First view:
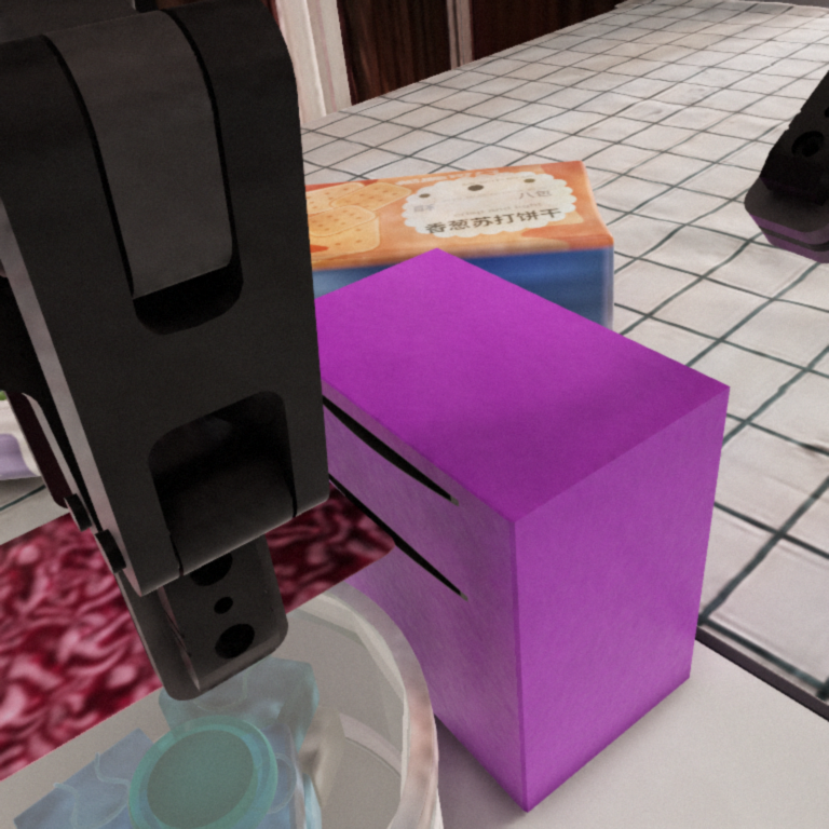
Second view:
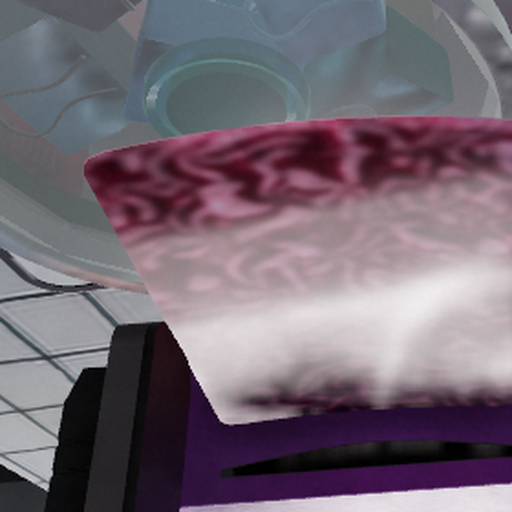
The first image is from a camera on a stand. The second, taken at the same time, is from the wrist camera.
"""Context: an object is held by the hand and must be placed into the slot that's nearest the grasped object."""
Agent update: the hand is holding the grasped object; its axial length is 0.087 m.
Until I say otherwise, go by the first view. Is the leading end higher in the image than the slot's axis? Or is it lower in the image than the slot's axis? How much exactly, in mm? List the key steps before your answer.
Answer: Leading end at (327, 478), slot at (368, 438)
Gap along the axis ≈ 11.9 mm
Pushed straight in, it lands at (372, 453)
Its miss has a component of 15.8 px toward the bottom of the picture
Scale that way ≈ 4.55 px/mm
Offset = 15.8 / 4.55 = 3.5 mm
Final answer: Lower, 3.5 mm
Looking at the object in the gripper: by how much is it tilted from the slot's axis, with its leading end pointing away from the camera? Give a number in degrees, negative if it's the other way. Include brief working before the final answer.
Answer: If it were straight, the object would be seen about 71° from end-on
It's seen about 73° from end-on
Its tail end leans 73 - 71 = 2° further from the camera, so its leading end points nearer to the camera
Final answer: -2
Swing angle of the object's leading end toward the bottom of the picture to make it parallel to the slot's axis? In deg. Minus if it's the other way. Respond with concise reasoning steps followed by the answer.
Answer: Leading end at (327, 478)
50 mm back along its center line: (105, 597)
If it were straight, that would be at (104, 596)
The difference has a component of 1.6 px toward the bottom of the picture
At about 5.26 px/mm, that's 1.6 / 5.26 = 0.3 mm
Its tail end leans asin(0.3 / 50) = 0° that way
Final answer: 0
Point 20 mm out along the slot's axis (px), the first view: (289, 479)
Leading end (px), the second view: (368, 412)
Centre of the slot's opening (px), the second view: (377, 453)
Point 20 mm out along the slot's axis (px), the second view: (368, 417)
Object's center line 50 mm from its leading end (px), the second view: (343, 283)
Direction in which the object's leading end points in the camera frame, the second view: [0.06, 0.65, 0.76]
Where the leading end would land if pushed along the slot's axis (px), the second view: (373, 434)
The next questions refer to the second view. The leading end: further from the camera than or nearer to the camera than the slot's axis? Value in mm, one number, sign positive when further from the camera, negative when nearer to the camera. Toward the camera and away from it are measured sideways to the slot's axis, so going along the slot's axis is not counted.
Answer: 4.1
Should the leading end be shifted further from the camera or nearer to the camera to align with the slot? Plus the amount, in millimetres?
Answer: Nearer, 4.1 mm
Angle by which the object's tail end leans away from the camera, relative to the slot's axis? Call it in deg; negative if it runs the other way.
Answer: 1
